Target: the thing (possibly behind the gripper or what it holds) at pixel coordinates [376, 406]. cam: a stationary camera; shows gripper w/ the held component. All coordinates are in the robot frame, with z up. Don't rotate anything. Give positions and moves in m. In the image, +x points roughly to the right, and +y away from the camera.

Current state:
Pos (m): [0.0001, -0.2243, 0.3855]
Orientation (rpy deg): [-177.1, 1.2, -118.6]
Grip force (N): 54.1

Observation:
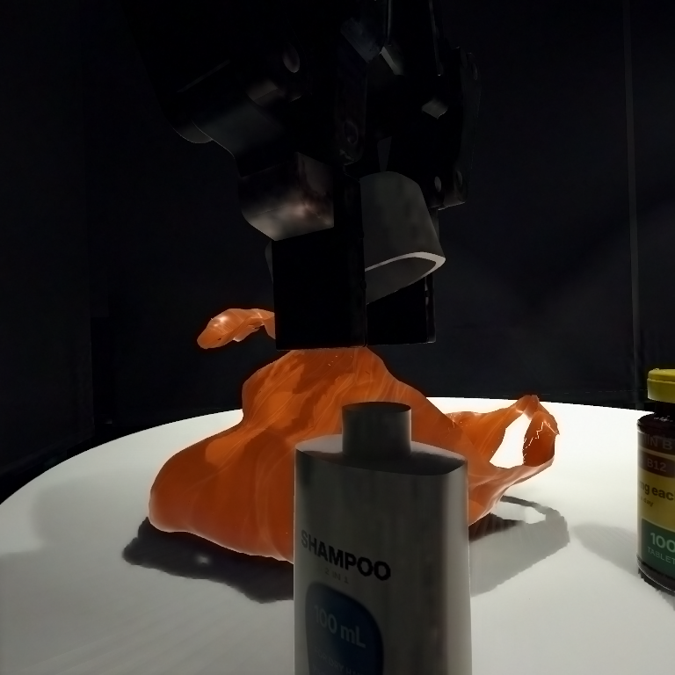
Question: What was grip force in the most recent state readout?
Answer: 54.1 N
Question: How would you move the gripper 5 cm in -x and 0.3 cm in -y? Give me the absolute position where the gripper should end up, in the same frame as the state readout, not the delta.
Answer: [-0.0499, -0.2273, 0.3855]
